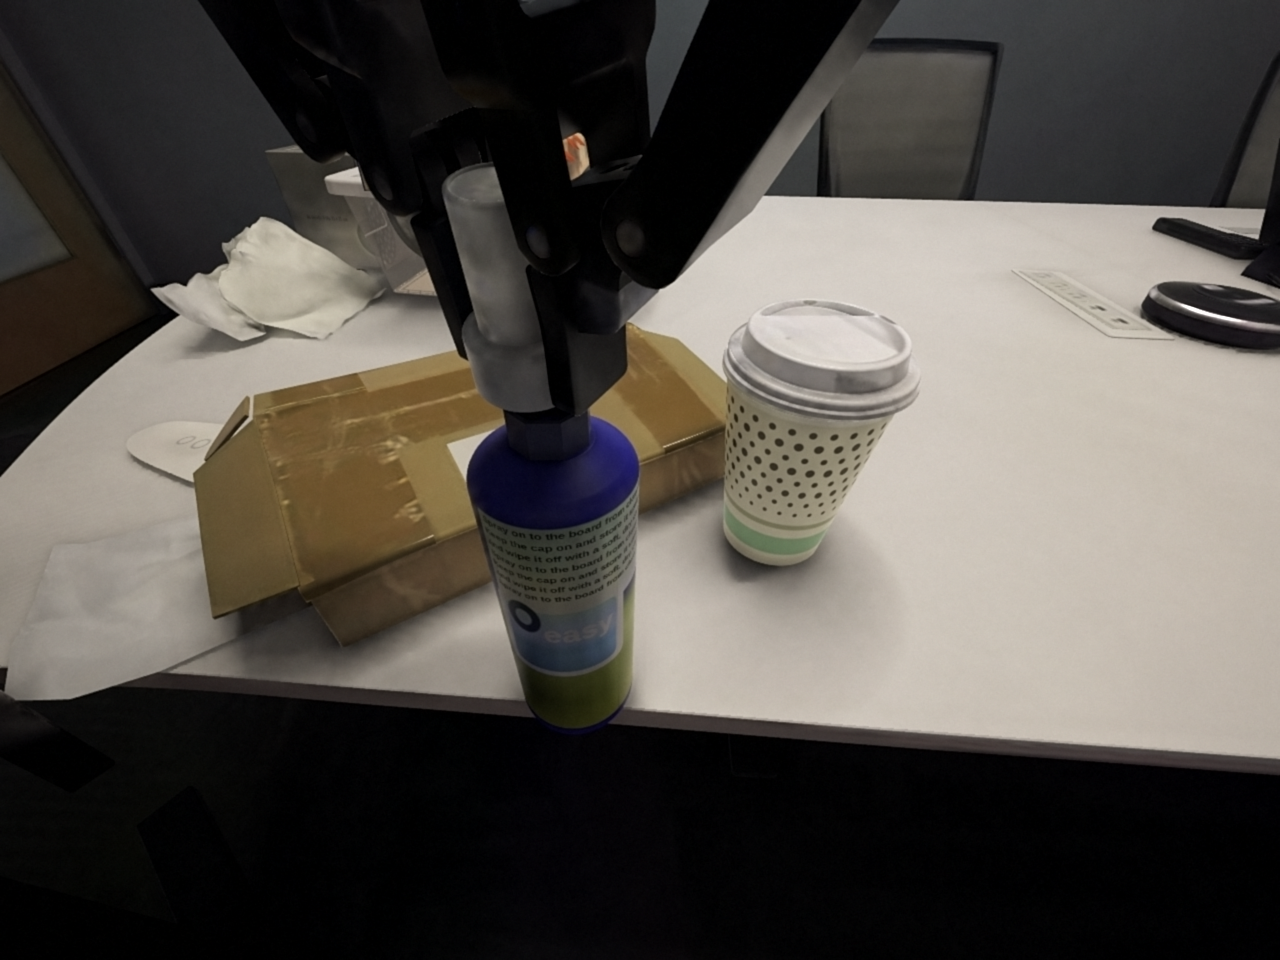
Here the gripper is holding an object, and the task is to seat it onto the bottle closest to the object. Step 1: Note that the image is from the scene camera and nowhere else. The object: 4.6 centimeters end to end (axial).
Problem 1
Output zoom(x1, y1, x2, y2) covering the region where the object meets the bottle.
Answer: zoom(330, 100, 790, 560)
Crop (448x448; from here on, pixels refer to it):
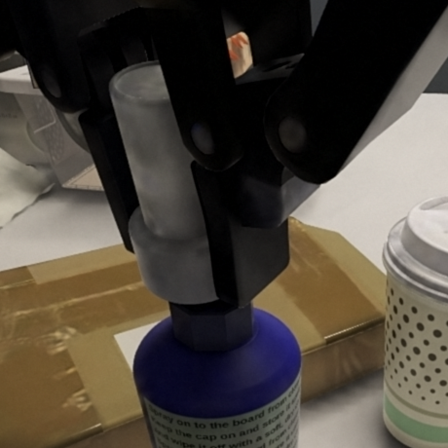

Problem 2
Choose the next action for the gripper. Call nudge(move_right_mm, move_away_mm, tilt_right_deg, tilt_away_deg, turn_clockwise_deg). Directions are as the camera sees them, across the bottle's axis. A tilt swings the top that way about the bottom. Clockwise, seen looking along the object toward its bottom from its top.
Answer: nudge(2.9, -1.0, 3, 11, 0)
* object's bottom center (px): x=197, y=266
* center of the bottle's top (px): x=211, y=292
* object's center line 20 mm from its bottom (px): x=183, y=199
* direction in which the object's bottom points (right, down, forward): [-0.01, 0.61, 0.79]
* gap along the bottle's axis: 7.6 mm
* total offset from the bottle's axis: 3.0 mm
